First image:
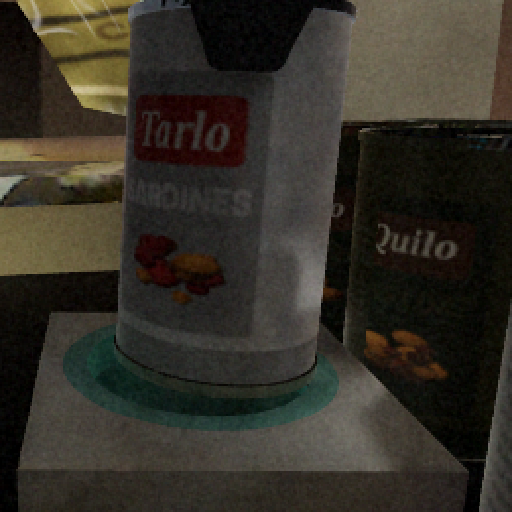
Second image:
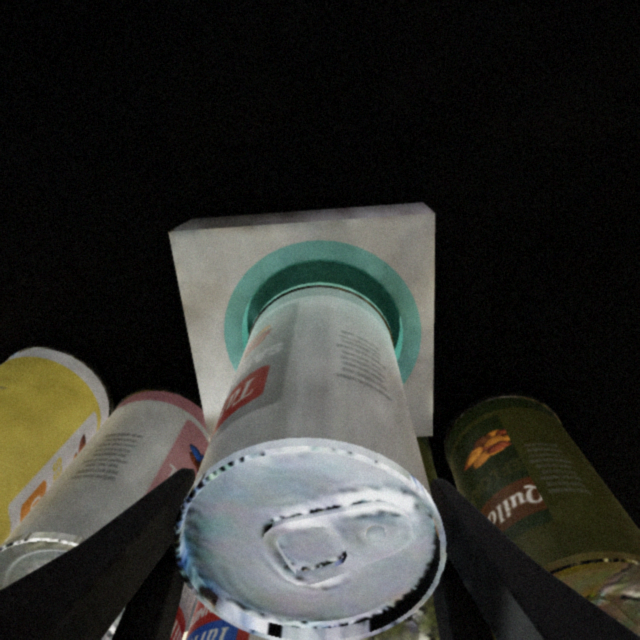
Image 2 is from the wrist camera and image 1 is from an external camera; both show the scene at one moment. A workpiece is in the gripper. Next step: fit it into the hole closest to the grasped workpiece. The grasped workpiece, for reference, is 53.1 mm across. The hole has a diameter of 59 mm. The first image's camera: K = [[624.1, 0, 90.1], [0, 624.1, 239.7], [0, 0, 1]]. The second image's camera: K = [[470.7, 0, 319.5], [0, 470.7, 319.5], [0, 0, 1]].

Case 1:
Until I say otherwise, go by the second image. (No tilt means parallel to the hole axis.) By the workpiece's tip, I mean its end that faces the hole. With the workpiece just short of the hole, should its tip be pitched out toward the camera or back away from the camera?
Back away from the camera
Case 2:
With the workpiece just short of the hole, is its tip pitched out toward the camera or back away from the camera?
Out toward the camera
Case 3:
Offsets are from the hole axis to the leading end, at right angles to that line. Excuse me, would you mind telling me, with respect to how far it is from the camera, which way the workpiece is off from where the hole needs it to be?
Too far from the camera
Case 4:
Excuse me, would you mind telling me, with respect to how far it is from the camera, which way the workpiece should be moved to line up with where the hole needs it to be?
Nearer the camera
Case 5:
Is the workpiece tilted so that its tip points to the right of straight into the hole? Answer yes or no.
no
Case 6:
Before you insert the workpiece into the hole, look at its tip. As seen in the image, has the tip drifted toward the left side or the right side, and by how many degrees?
The left side, 2 degrees
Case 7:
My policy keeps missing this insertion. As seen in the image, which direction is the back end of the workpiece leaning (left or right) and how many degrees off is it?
Right, 2 degrees
